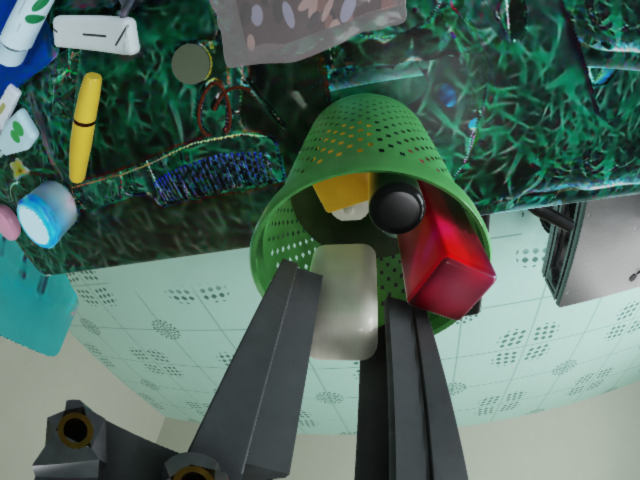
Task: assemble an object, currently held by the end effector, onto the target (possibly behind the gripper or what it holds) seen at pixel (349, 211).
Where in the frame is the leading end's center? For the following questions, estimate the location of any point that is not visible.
(345, 267)
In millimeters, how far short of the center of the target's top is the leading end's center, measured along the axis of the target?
48.4 mm
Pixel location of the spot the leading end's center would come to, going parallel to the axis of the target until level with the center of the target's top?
(350, 197)
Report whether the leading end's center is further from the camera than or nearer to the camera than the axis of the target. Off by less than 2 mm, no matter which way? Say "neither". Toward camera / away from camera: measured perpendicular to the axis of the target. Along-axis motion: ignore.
nearer
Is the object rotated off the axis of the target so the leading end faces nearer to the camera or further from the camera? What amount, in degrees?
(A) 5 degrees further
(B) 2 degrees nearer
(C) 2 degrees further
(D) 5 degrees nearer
A
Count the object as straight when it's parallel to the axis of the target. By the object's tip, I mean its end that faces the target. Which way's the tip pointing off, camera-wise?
Away from the camera.
